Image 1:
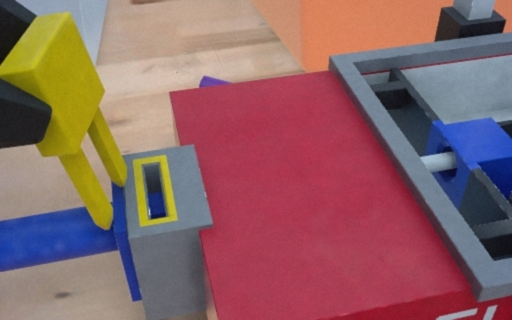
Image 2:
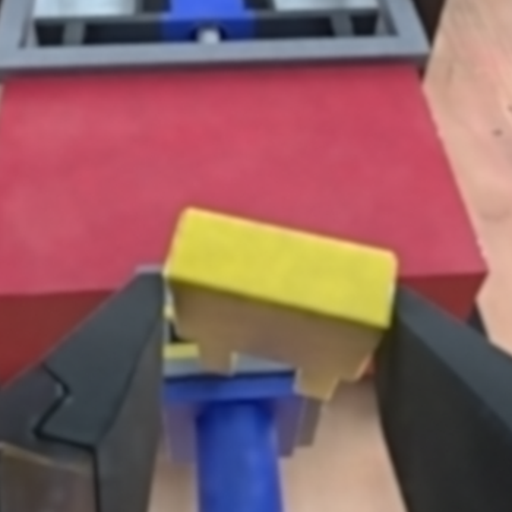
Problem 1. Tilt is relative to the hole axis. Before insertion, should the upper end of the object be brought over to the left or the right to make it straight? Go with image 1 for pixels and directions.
right
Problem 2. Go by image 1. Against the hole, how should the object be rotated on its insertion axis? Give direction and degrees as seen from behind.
Anticlockwise 17°
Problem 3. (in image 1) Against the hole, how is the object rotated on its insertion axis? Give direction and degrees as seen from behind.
Clockwise 17°
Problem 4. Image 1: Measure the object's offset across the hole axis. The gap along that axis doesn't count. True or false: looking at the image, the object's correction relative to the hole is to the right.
True
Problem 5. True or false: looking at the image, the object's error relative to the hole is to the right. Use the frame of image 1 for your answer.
False
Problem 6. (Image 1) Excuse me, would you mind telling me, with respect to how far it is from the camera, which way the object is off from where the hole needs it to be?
Too near the camera
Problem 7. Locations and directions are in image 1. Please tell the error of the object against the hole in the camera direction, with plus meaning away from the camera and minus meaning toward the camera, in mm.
-5 mm
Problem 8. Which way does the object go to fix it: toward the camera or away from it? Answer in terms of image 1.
Away from the camera, 5 mm.
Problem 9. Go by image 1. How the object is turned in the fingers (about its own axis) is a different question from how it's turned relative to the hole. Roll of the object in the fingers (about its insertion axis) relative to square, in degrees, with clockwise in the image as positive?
13°
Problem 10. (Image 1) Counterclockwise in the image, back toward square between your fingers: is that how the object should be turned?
Yes
